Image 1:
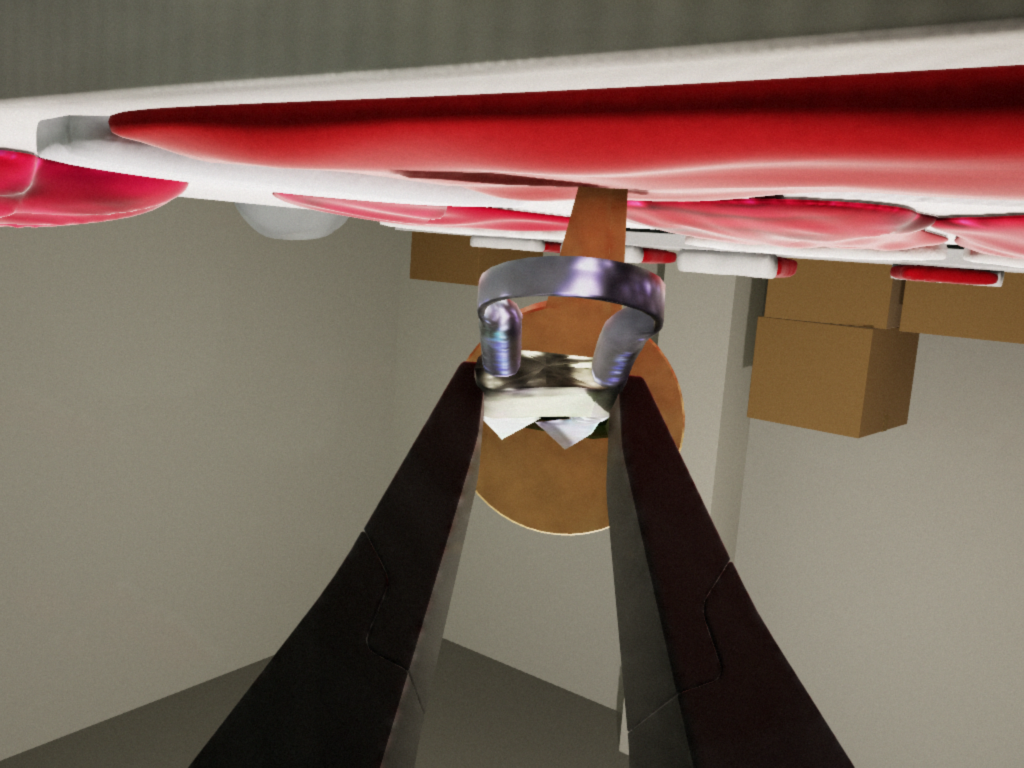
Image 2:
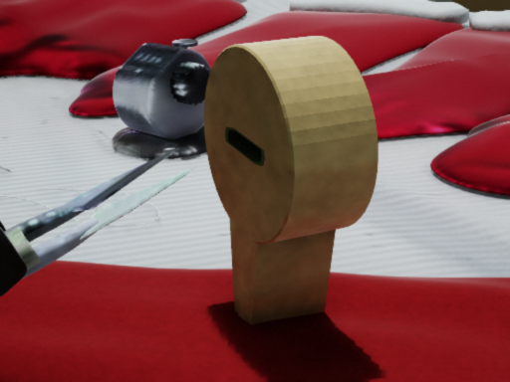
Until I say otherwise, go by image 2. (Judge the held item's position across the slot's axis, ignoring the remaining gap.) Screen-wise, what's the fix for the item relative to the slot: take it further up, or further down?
Take it further up on the screen.
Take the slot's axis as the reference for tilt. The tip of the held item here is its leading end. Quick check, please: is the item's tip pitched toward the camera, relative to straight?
Yes
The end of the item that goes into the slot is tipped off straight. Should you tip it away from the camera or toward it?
away
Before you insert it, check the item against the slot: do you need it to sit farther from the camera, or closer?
Farther
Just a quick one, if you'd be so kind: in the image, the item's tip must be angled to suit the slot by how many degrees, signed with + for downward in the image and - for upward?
+20°
